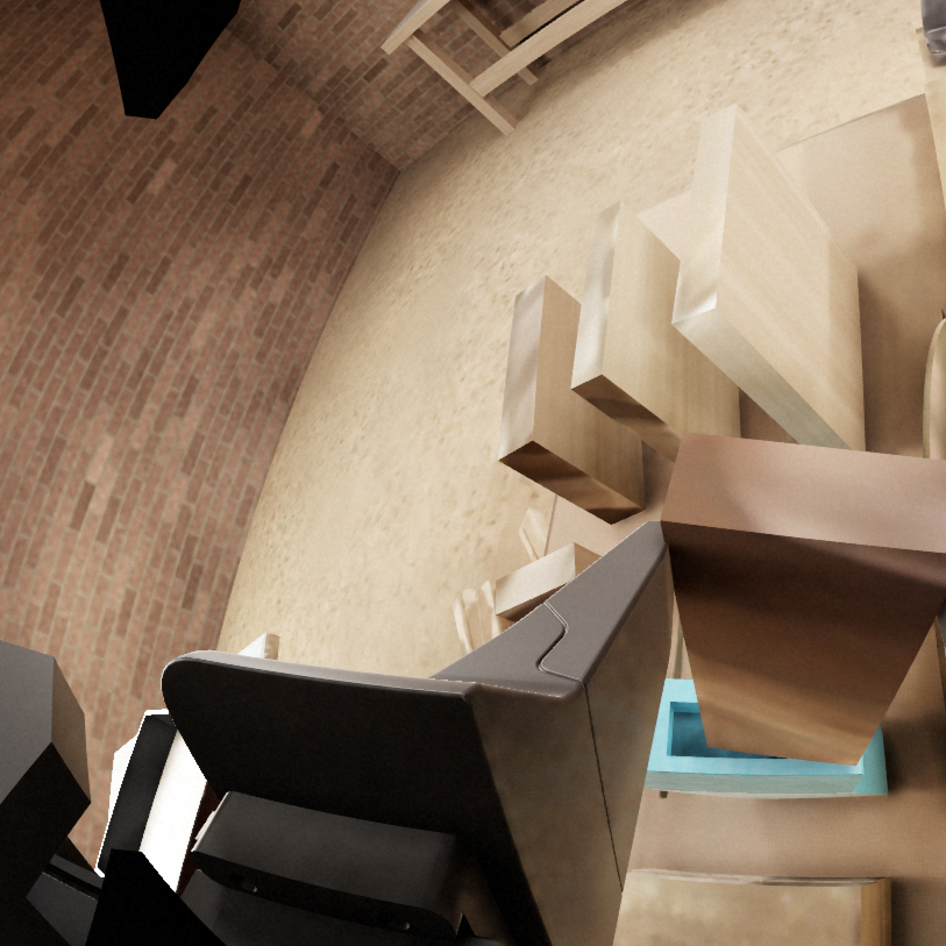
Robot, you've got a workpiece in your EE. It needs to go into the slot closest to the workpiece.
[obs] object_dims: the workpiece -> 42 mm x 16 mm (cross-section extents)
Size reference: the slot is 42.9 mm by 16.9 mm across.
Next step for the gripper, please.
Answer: Roll the workpiece 7 degrees counterclockwise, as seen from its back end. Shift the workpiece 12.5 mm left and 0.8 mm away from the camera. Then slide it straight in.
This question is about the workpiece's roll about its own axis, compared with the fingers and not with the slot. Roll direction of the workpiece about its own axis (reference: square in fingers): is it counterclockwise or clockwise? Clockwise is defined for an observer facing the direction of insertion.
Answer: Clockwise
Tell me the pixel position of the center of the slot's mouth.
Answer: (741, 730)
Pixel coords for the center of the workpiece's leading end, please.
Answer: (785, 731)
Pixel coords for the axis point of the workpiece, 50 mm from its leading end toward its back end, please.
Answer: (794, 668)
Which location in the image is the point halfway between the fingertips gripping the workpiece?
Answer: (793, 550)
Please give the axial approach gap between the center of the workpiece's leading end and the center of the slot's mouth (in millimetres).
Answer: 4.8 mm
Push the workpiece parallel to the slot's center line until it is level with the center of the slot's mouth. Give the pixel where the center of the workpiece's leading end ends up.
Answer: (785, 735)
